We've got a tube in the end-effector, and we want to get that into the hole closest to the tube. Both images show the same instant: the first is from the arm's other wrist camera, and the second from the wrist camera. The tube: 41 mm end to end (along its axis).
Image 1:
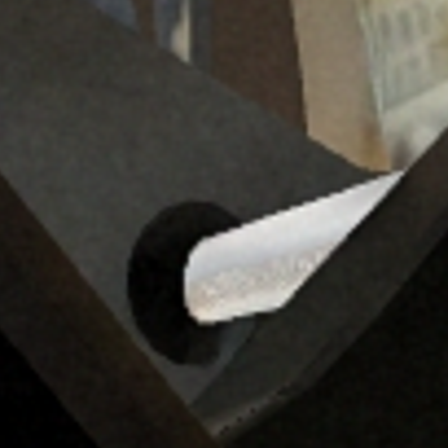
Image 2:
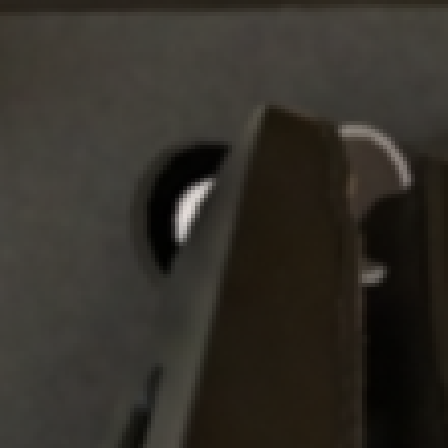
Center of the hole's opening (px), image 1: (196, 281)
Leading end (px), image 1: (209, 280)
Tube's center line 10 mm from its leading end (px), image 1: (304, 252)
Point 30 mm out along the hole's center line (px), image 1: (410, 136)
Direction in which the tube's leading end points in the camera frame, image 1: [-0.72, 0.28, 0.64]
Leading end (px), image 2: (208, 227)
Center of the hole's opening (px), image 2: (204, 226)
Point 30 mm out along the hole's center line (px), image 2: (172, 230)
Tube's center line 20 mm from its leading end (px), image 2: (273, 217)
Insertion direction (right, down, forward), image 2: [-0.05, -0.04, 1.00]
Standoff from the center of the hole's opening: 1 mm
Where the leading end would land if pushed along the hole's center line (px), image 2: (210, 227)
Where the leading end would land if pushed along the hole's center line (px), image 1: (200, 285)

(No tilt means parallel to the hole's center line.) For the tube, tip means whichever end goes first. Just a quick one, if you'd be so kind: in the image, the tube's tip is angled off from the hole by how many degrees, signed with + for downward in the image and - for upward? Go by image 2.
+2°

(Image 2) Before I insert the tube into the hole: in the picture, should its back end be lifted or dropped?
Dropped

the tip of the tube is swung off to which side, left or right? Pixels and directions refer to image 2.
left

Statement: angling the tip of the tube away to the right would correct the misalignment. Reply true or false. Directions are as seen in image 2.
true

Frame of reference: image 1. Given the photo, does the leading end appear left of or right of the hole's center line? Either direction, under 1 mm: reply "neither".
neither
